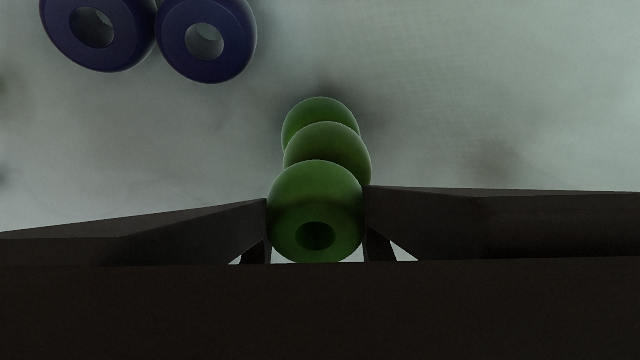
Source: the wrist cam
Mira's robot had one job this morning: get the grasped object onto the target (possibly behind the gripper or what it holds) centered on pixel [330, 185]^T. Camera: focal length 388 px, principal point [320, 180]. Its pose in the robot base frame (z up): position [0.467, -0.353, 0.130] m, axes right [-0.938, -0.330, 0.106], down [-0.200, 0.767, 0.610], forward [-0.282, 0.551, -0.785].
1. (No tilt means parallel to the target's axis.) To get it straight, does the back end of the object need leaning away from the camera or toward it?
Away from the camera

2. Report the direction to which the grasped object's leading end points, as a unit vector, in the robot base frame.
[-0.11, -0.02, -0.99]

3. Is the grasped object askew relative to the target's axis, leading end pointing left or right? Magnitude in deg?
6° right

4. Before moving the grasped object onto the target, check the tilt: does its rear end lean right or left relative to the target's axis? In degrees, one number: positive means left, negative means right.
6

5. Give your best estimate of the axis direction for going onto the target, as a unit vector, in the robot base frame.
[0.00, 0.00, -1.00]

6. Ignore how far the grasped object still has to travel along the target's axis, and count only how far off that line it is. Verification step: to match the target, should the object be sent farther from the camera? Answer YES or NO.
YES

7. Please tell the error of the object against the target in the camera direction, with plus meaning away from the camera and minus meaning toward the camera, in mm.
-1 mm

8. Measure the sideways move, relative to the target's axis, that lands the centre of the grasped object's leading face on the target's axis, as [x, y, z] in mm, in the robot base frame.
[-4.5, -1.3, 0.0]

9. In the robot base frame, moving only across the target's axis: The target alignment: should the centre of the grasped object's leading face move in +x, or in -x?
-x
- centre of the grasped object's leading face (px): [316, 192]
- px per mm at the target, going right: 3.2
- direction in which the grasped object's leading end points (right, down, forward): [0.01, -0.60, 0.80]
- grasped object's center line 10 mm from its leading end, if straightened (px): [319, 215]
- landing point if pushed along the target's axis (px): [315, 185]
